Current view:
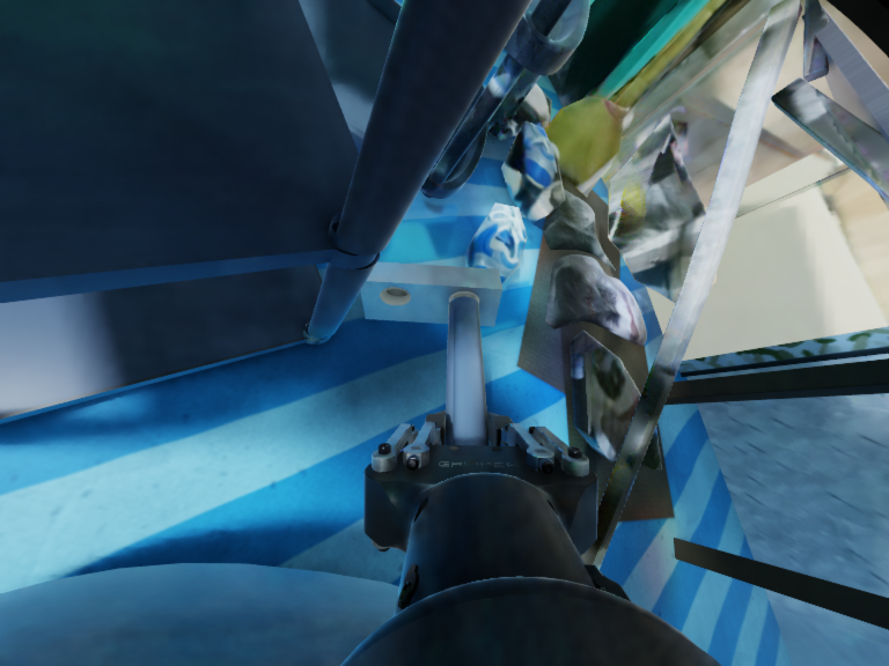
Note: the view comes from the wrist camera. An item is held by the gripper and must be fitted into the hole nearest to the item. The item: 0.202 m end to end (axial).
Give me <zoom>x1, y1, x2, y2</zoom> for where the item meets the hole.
<zoom>410, 250, 540, 380</zoom>
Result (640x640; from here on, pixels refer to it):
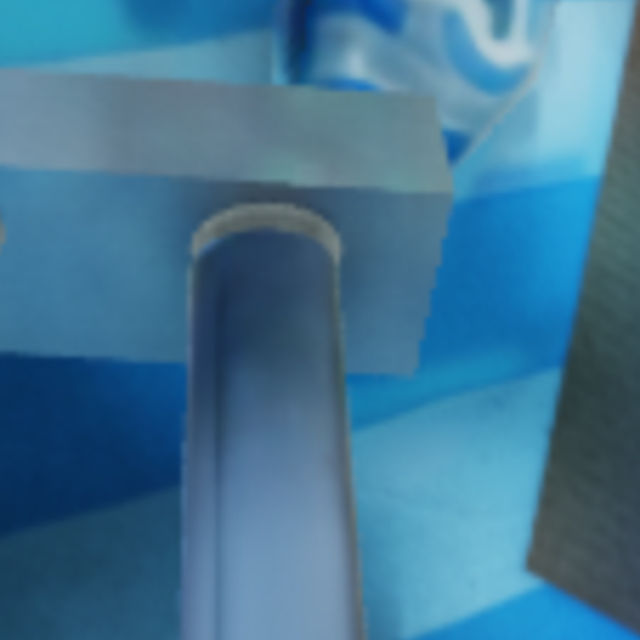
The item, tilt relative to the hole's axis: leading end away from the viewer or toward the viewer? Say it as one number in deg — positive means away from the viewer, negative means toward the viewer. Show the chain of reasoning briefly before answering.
If it were straight, the item would be seen about 36° from end-on
It's seen about 40° from end-on
Its tail end leans 40 - 36 = 4° away from the viewer, so its leading end points toward the viewer
Answer: -4
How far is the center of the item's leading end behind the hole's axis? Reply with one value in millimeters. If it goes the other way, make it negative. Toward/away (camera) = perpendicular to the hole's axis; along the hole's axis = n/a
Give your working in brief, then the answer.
Leading end at [263, 269], hole at [265, 250]
Gap along the axis ≈ 8.2 mm
Pushed straight in, it lands at [263, 248]
Its miss has a component of 1.6 px toward the viewer
Scale that way ≈ 3.56 px/mm
Offset = 1.6 / 3.56 = 0.4 mm
Answer: -0.4
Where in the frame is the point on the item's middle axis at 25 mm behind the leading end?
[265, 345]
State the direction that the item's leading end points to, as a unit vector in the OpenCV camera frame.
[0.03, -0.72, 0.70]
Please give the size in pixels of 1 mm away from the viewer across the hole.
3.6
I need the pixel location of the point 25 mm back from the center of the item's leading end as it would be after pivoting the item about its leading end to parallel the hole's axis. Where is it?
[265, 338]
